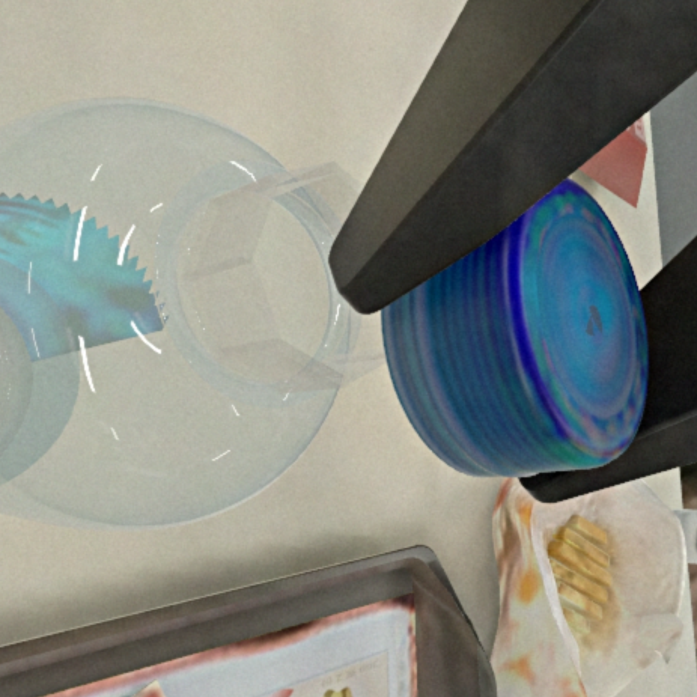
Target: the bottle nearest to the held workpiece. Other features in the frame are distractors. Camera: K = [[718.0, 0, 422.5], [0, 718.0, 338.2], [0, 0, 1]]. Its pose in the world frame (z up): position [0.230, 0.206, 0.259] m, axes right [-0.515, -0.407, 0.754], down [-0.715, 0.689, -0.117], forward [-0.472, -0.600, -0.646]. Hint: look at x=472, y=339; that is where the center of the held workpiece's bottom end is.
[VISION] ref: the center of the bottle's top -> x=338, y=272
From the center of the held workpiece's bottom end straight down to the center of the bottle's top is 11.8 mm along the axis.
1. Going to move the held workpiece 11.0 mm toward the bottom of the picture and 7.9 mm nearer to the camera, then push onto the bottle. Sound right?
Not yet. That move goes the wrong way. Swing the held workpiece's back end 2° toward the bottom of the picture, pivoting on its leading end. Move the held workpiece 11.0 mm toward the top of the picture and 7.9 mm nearer to the camera. Then guide it straight on.
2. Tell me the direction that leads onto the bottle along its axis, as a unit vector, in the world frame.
[0.00, 0.00, -1.00]
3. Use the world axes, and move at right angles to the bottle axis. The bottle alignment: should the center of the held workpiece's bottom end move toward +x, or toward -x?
+x
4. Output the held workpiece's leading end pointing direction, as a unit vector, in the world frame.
[-0.02, 0.05, -1.00]
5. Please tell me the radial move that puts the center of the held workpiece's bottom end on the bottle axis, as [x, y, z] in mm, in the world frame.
[13.5, 0.4, 0.0]
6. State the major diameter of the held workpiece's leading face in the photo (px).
273 px
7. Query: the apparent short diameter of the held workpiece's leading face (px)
159 px
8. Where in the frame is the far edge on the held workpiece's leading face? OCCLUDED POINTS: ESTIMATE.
x=537, y=320
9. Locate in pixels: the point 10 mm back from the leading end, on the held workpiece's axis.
x=545, y=324
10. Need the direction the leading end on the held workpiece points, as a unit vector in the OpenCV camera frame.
[-0.76, 0.16, 0.63]
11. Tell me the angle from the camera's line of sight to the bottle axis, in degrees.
44°
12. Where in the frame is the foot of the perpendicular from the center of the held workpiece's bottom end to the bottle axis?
x=411, y=253
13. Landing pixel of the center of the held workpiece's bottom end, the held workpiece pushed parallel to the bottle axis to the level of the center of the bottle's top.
x=399, y=350
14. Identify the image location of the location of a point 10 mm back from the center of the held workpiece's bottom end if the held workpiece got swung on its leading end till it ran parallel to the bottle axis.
x=544, y=328
